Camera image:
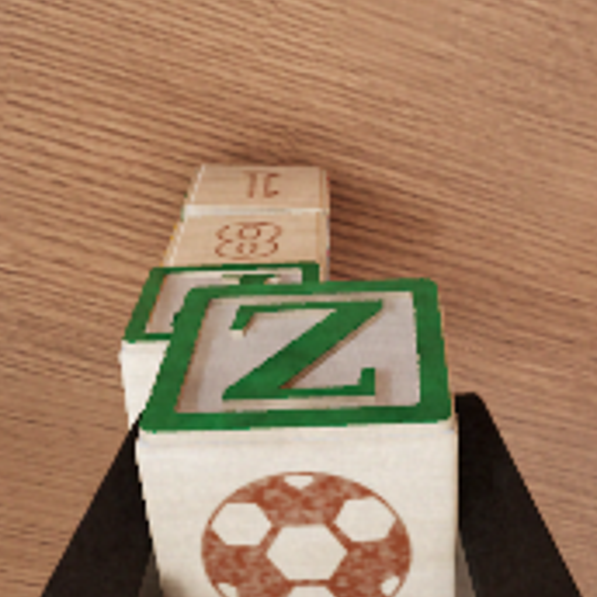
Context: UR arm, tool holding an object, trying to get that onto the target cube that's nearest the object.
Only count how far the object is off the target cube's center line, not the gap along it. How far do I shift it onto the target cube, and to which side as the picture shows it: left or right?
12.1 mm to the left

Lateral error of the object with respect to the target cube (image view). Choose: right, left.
Right

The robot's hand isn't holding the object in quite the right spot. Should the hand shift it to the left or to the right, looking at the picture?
It should shift it to the left.

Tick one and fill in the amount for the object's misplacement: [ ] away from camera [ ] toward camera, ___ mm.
Toward camera, 20.5 mm

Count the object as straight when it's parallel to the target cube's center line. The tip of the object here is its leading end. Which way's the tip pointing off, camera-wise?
Toward the camera.

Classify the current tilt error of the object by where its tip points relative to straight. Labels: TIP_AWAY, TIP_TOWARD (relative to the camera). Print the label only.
TIP_TOWARD

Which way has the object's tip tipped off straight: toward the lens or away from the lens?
Toward the lens, by 4°.

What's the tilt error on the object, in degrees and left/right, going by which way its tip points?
3° right

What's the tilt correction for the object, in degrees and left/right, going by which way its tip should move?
3° left
